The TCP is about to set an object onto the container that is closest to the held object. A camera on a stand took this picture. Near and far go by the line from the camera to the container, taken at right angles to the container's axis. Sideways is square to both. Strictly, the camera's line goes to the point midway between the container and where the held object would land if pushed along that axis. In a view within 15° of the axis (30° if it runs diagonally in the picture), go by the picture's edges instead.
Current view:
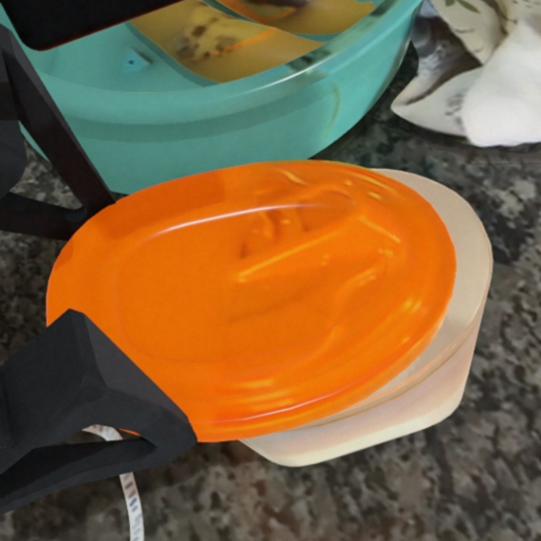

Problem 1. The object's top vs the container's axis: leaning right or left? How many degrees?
Right, 9 deg
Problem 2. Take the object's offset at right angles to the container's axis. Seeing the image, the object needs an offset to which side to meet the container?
The right
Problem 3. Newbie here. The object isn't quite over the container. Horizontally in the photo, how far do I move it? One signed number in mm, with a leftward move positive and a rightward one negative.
-19.7 mm
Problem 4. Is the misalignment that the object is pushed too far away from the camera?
No
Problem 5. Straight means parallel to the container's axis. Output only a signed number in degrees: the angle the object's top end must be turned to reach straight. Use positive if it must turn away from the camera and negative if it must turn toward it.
-7
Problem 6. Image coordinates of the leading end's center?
(256, 292)
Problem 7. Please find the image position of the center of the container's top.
(317, 286)
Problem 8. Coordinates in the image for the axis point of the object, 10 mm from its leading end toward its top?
(253, 273)
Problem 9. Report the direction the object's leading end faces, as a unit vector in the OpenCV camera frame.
[0.05, 0.61, 0.79]
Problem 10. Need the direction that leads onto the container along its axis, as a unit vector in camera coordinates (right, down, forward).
[0.16, 0.46, 0.87]
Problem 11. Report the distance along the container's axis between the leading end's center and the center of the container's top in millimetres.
13.9 mm
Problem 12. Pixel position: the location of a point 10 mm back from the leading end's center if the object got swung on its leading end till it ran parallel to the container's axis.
(249, 278)
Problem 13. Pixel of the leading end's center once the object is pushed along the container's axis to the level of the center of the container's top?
(265, 309)
